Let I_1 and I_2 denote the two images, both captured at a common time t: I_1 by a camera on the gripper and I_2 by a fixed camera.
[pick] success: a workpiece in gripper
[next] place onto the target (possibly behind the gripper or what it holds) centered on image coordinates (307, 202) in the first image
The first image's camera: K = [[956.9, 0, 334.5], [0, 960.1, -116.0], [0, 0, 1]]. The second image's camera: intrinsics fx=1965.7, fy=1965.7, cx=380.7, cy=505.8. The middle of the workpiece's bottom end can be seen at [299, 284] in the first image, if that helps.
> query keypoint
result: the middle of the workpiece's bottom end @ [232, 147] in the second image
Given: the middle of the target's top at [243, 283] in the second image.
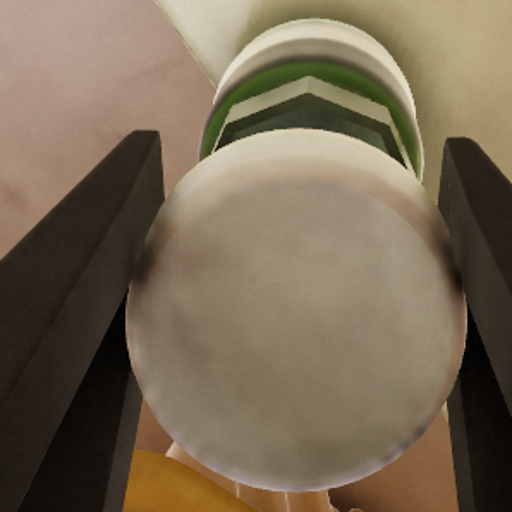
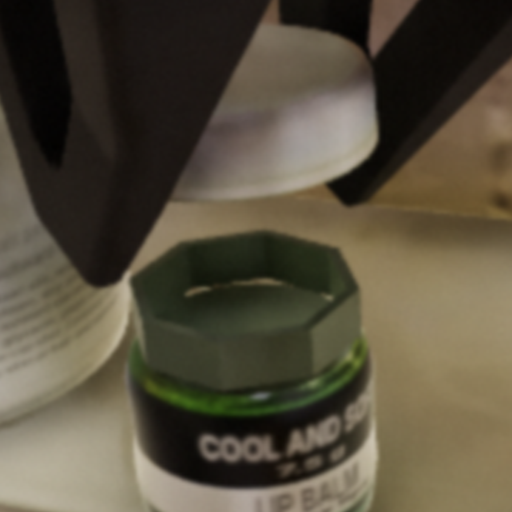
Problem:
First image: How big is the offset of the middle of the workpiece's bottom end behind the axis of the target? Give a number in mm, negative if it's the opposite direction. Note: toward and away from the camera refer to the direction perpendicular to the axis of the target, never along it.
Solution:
0.4

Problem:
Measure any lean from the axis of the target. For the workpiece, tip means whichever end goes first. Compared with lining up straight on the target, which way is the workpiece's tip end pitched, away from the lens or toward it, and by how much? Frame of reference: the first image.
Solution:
Away from the lens, 4°

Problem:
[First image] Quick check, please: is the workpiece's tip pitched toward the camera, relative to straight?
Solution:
No
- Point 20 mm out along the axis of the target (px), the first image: [300, 295]
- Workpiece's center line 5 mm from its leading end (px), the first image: [297, 309]
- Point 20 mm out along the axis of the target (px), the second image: [230, 124]
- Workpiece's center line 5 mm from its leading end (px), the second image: [228, 104]
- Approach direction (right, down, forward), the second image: [0.03, 0.82, 0.58]
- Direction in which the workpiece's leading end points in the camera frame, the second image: [0.06, 0.85, 0.53]
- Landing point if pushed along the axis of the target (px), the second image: [243, 285]
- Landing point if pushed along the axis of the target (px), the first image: [305, 205]
